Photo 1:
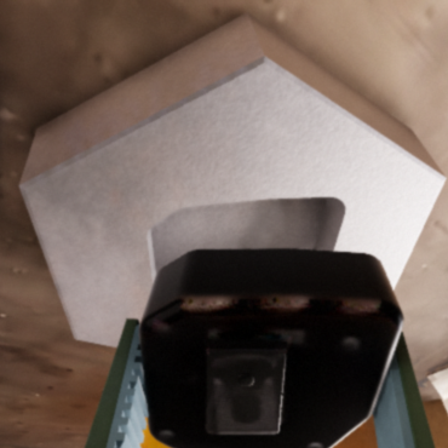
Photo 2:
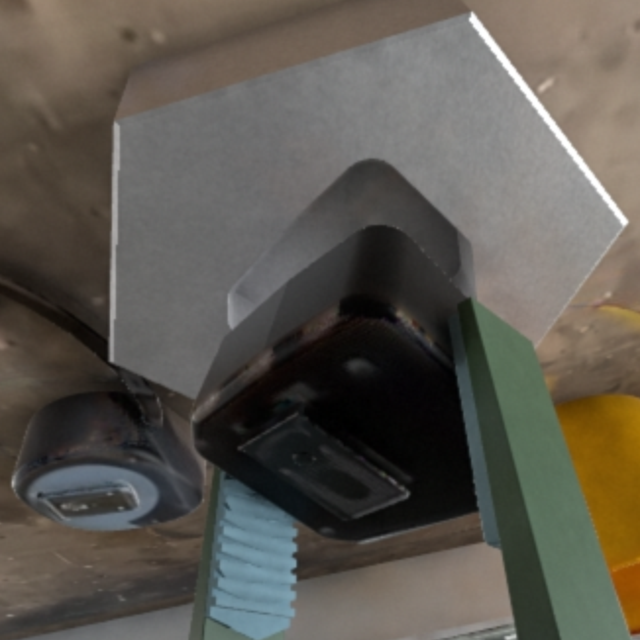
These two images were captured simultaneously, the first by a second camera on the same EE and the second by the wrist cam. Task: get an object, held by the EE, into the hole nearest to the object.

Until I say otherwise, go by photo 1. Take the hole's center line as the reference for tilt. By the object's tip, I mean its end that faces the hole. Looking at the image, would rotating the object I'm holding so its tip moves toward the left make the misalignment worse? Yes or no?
No
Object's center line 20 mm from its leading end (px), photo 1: (263,370)
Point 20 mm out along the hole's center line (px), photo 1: (251,304)
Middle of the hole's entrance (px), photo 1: (244,266)
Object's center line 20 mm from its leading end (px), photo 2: (357,428)
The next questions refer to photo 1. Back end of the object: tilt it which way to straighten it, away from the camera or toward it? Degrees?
Away from the camera, 15°
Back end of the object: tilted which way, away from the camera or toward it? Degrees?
Toward the camera, 15°
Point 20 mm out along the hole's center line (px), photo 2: (368,341)
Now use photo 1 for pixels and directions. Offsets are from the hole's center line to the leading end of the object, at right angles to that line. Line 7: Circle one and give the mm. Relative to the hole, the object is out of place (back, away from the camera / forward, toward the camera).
Forward, toward the camera, 5 mm
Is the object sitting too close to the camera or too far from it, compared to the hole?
Too close
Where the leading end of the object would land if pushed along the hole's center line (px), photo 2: (350,284)
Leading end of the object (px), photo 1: (263,327)
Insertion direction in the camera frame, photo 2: [-0.12, -0.69, 0.71]
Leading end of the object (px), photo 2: (367,368)
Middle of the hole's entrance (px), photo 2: (359,296)
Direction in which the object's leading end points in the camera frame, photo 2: [0.16, -0.67, 0.73]
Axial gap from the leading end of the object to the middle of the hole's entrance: 35 mm
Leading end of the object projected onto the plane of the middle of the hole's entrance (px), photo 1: (249,256)
